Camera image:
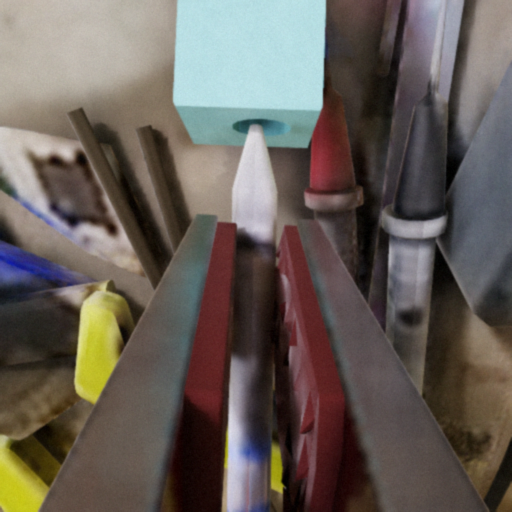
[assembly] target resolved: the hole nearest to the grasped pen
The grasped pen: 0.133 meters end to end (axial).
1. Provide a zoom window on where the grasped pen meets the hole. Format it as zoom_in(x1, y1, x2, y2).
zoom_in(90, 20, 340, 270)
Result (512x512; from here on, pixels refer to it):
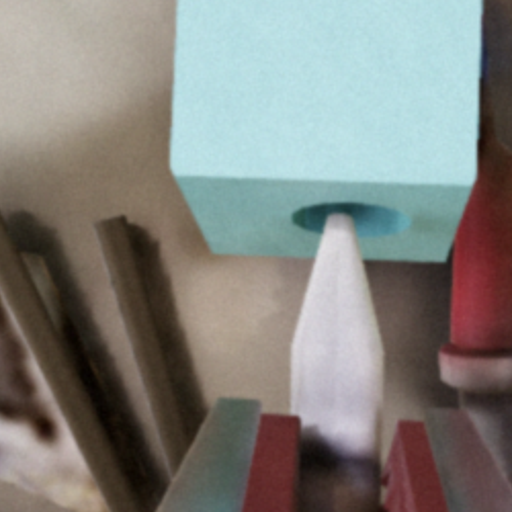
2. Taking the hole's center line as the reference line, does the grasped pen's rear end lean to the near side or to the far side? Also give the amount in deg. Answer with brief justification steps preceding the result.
If it were straight, the grasped pen would be seen about 73° from end-on
It's seen about 78° from end-on
Its rear end leans 78 - 73 = 5° to the far side, so its leading end points to the near side
Answer: Far side, 5 degrees
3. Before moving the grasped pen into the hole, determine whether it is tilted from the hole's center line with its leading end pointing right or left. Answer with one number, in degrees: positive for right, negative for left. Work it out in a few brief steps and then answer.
Leading end at (340,213)
20 mm back along its center line: (334,468)
If it were straight, that would be at (330,468)
The difference has a component of 4.3 px right
At about 12.71 px/mm, that's 4.3 / 12.71 = 0.3 mm
Its rear end leans asin(0.3 / 20) = 1° that way, so its leading end points left
Answer: -1
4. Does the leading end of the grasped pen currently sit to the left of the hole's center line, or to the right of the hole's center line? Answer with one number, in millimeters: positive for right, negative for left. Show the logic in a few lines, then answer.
Leading end at (340,213), hole at (351,220)
Gap along the axis ≈ 0.4 mm
Pushed straight in, it lands at (340,209)
Its miss has a component of 11.1 px left
Scale that way ≈ 12.5 px/mm
Offset = 11.1 / 12.5 = 0.9 mm
Answer: -0.9
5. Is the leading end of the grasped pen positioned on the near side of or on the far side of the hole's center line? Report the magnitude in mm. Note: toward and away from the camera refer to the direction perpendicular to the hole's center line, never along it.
Near side, 3.0 mm
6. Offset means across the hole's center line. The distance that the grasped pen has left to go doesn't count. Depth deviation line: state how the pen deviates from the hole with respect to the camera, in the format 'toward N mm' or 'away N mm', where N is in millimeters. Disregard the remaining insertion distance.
toward 3.0 mm
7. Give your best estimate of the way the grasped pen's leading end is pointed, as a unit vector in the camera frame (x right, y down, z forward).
[0.02, -1.00, -0.06]
